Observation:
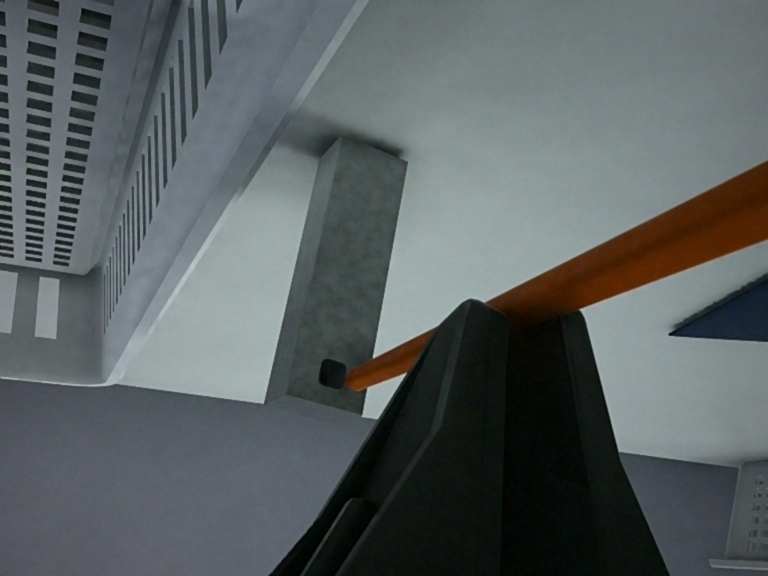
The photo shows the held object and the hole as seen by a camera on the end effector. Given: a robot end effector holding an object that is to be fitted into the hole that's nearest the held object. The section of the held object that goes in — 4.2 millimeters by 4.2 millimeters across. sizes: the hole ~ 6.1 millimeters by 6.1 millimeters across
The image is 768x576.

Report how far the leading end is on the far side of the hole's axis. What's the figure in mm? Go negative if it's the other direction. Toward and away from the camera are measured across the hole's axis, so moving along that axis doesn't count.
2

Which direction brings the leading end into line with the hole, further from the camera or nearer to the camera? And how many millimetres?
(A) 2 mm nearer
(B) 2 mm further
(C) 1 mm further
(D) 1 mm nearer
A

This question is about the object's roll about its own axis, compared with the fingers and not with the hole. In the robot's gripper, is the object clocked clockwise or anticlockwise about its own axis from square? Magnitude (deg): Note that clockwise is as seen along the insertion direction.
Clockwise, 4°

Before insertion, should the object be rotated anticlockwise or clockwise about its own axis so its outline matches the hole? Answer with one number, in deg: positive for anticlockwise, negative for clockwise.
14

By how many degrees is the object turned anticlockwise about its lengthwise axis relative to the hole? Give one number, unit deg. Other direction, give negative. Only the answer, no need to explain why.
-14

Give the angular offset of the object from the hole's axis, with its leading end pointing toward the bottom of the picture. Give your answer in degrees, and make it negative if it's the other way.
1

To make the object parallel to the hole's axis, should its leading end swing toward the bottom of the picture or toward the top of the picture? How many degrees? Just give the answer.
Up, 1°

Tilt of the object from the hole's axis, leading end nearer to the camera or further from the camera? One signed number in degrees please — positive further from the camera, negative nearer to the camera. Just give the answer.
-1

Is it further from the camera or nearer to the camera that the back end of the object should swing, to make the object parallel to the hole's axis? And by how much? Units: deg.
Nearer, 1°
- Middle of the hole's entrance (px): (332, 373)
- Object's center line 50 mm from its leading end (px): (480, 325)
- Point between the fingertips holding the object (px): (469, 343)
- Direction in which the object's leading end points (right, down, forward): [-0.44, 0.28, 0.85]
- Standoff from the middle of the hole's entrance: 4 mm
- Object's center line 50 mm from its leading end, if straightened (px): (478, 331)
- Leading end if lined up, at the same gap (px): (340, 370)
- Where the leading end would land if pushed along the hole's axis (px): (345, 383)
